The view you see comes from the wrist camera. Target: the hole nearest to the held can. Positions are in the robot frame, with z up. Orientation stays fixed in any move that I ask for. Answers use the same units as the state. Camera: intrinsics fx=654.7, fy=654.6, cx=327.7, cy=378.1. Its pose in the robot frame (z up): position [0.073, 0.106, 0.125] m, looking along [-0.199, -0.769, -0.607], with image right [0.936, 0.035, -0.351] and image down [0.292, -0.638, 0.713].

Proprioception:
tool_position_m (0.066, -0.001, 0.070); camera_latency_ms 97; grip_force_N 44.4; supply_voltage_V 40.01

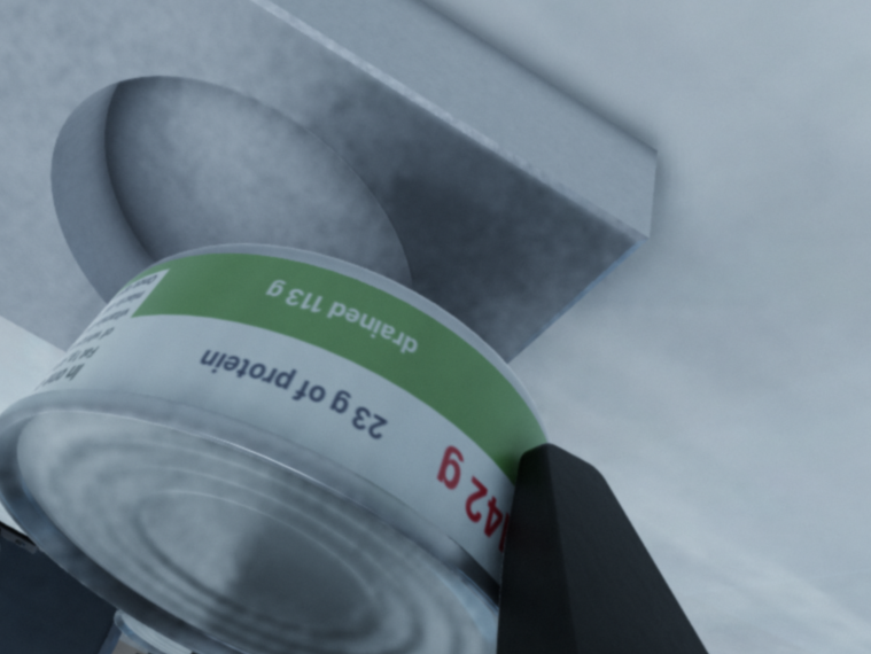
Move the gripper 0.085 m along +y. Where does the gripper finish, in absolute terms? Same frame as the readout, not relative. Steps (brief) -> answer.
Now at (0.066, -0.001, 0.070)
Move by (0.000, 0.085, 0.000)
x: 0.066 + 0.000 = 0.066
y: -0.001 + 0.085 = 0.084
z: 0.070 + 0.000 = 0.070
Answer: (0.066, 0.084, 0.070)
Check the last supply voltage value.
40.01 V
